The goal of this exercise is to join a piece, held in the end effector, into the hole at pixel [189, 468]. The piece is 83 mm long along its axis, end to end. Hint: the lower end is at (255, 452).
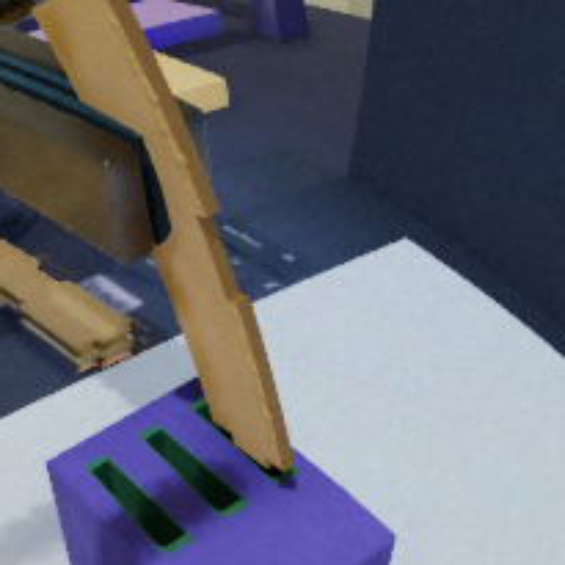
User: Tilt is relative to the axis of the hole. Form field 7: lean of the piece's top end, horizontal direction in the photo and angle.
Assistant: Left, 12.7°
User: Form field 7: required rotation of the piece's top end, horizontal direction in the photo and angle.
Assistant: Right, 12.7°
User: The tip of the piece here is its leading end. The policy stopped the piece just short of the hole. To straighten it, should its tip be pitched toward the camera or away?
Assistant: Its tip should be pitched away from the camera.
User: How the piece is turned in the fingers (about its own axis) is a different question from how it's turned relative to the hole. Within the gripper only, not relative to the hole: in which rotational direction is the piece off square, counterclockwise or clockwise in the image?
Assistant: Clockwise
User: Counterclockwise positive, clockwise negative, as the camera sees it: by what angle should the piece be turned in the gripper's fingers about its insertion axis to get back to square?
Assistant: 4.5°
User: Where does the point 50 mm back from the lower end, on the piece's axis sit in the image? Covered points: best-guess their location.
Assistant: (166, 193)
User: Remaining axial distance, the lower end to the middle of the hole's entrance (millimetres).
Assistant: 3 mm
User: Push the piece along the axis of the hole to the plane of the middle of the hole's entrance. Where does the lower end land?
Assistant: (255, 465)
